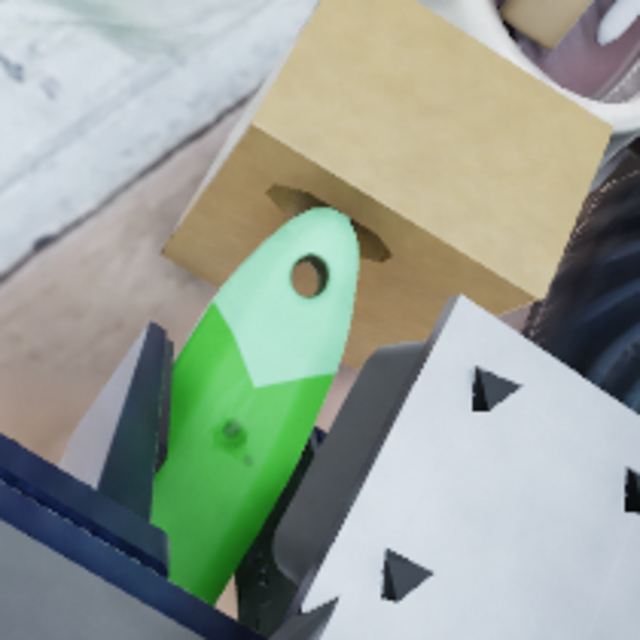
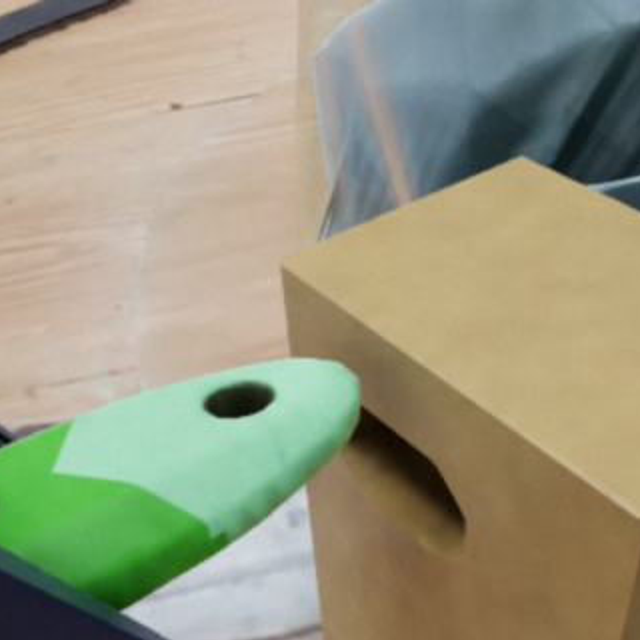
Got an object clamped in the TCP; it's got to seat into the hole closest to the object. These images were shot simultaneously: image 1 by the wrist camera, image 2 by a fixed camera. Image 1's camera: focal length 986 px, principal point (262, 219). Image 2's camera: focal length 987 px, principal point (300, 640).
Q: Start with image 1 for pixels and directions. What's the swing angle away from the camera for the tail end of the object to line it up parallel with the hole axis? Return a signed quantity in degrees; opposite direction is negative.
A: 0
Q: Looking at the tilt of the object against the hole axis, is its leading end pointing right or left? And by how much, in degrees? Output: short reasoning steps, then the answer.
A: Leading end at (336, 214)
50 mm back along its center line: (217, 444)
If it were straight, that would be at (217, 444)
The difference has a component of 0.2 px right
At about 5.69 px/mm, that's 0.2 / 5.69 = 0.0 mm
Its tail end leans asin(0.0 / 50) = 0° that way
So: 0°
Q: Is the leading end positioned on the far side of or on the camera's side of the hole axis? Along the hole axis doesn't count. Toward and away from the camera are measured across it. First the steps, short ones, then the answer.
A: Image 1: leading end at (336, 214), hole at (329, 224)
Image 2: leading end at (351, 382), hole at (396, 480)
Let g be the gap along the axis, d the offset away from image 1's camera, and s the offset to the right in image 1
s ≈ 0.4 mm
In image 1 it looks -2.4 mm out along the axis: 0.92 g + 0.4 d = -2.4
In image 2 it looks -13.4 mm across the axis (down is positive): 0.8 d + 0.61 s = -13.4
Solving: g = 4.8 mm, d = -17.1 mm
So: camera's side
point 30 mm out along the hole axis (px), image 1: (266, 345)
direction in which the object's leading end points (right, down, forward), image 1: [0.45, -0.82, 0.37]
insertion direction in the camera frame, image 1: [0.45, -0.81, 0.37]
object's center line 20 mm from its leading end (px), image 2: (215, 449)
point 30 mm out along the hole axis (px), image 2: (211, 577)
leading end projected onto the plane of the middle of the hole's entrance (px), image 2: (381, 367)
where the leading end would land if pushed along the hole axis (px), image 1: (347, 194)
